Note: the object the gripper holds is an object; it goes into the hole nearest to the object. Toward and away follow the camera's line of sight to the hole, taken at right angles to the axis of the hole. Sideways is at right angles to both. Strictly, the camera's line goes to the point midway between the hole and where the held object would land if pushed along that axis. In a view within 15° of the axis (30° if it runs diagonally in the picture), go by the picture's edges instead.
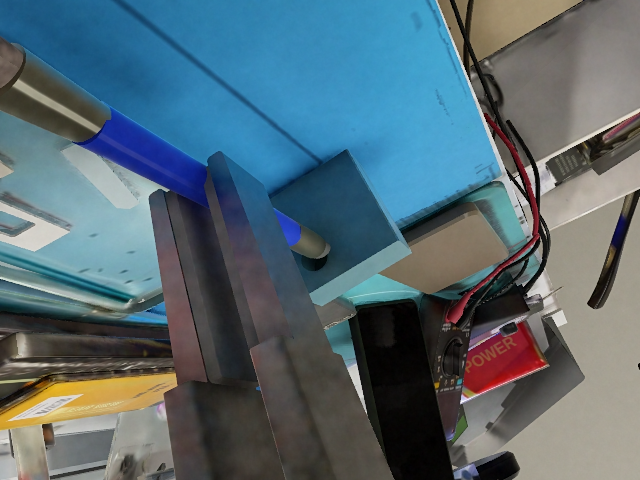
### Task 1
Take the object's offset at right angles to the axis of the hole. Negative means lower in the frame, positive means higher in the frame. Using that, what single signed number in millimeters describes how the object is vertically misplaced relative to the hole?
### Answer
+3.7 mm
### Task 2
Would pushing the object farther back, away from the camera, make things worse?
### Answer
No
